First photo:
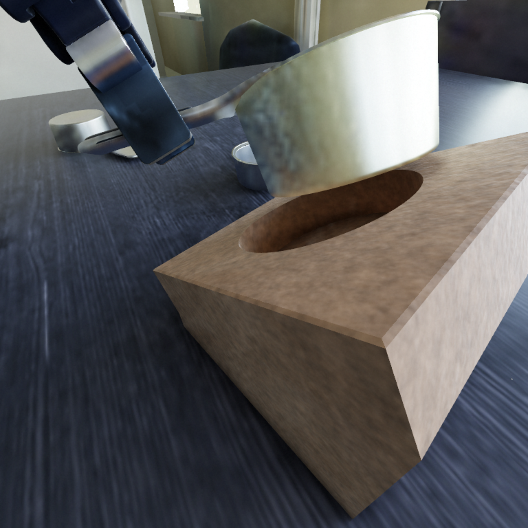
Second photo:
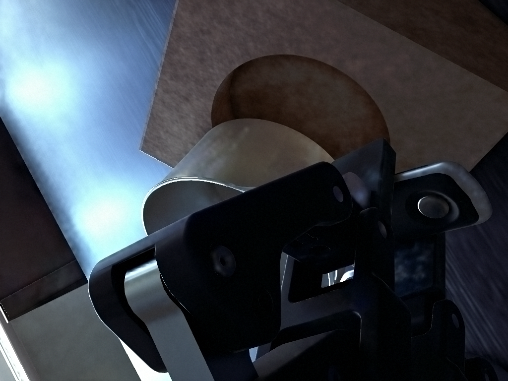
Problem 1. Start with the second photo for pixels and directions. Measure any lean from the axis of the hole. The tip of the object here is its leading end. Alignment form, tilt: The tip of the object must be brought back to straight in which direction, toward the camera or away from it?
The tip must be brought back 5° away from the camera.

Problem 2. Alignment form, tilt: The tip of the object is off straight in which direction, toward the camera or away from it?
The tip is off straight by 5° toward the camera.

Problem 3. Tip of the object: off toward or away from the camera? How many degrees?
Toward, 5°

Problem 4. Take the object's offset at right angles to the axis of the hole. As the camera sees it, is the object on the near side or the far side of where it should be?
the far side
